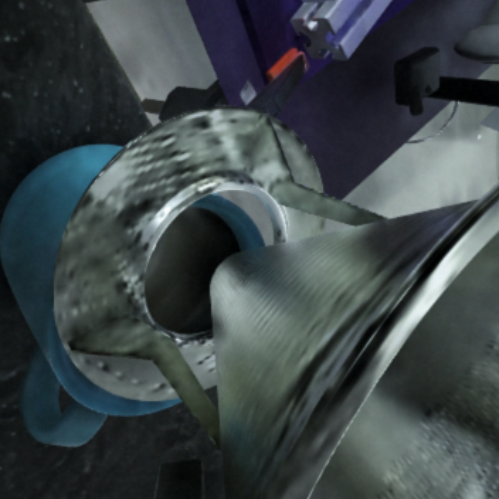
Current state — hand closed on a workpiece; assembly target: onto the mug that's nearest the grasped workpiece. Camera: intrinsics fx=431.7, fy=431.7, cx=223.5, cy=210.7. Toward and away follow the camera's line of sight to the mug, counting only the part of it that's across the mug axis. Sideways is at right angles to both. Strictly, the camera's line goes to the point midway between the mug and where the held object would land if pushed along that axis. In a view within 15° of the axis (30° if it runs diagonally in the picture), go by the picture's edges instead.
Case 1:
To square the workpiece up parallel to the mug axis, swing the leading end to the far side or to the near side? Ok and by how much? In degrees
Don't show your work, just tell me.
far side, 1°
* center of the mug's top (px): (176,310)
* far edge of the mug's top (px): (238,357)
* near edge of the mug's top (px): (88,243)
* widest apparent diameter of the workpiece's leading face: 319 px
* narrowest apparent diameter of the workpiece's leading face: 237 px
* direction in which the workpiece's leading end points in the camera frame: [-0.57, -0.32, 0.76]
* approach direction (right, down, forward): [-0.56, -0.30, 0.77]
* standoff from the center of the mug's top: 8.5 mm
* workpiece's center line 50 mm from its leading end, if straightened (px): (334,349)
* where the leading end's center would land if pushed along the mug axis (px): (199,253)
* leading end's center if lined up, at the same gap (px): (189,323)
